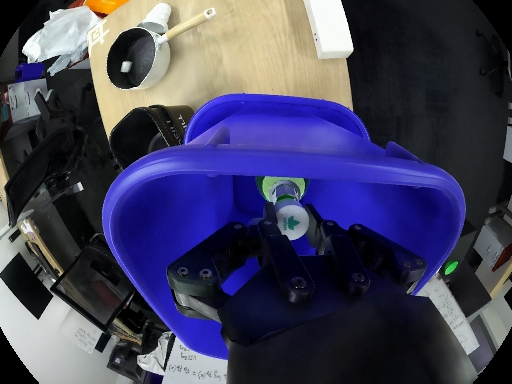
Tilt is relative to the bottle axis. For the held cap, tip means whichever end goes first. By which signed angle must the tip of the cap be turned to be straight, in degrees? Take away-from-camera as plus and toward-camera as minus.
-14.8°
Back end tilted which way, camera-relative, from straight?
Toward the camera.
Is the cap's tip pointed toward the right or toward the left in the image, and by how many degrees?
Toward the left, 6.8°
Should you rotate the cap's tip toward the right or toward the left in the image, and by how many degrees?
Toward the right, 6.8°
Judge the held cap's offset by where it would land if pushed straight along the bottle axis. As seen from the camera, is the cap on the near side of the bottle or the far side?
far
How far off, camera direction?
2 mm too far from the camera.
